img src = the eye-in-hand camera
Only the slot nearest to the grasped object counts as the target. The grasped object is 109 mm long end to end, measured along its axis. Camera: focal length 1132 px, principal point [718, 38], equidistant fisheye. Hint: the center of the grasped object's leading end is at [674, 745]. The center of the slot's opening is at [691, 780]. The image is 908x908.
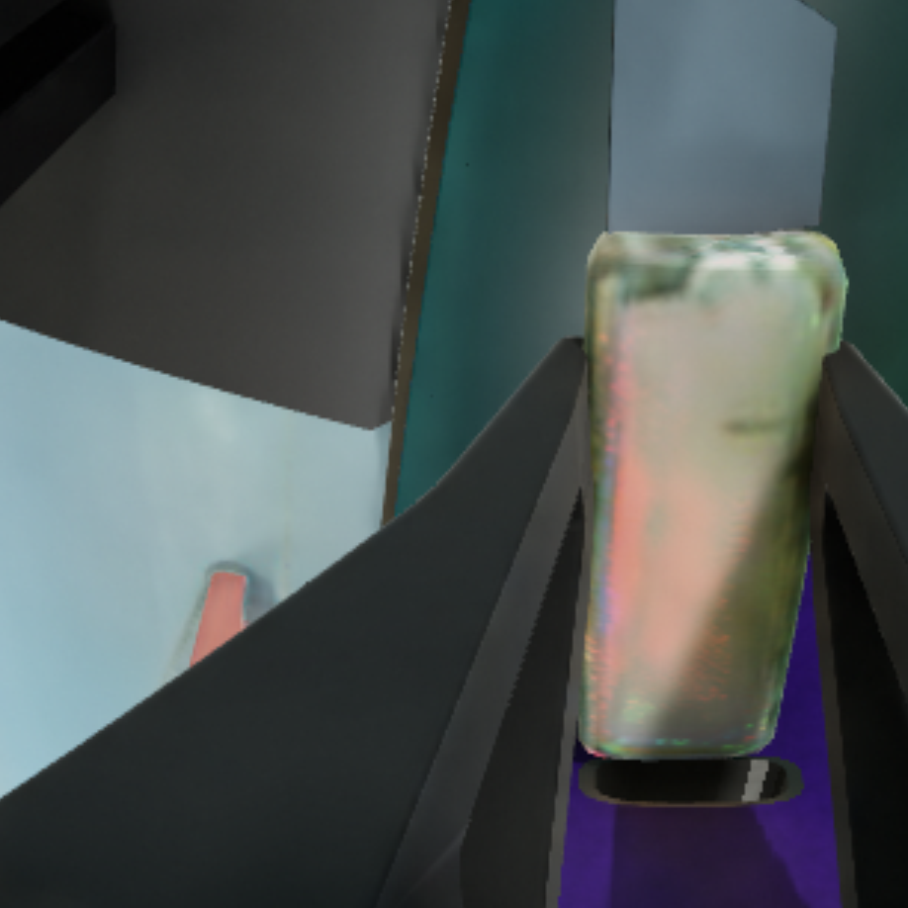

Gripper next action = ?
Move the grasped object 3 mm right and 1 mm closer to the camera. Then push it straight in.

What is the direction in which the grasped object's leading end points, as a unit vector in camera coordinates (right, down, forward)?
[-0.07, 0.94, 0.34]

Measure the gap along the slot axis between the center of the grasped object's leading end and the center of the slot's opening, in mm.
6 mm

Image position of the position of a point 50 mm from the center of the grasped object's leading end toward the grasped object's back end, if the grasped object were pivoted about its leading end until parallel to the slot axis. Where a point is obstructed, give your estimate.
[711, 479]

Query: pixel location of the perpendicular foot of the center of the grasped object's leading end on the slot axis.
[695, 757]

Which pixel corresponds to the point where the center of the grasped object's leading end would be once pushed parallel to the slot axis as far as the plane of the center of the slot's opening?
[671, 768]
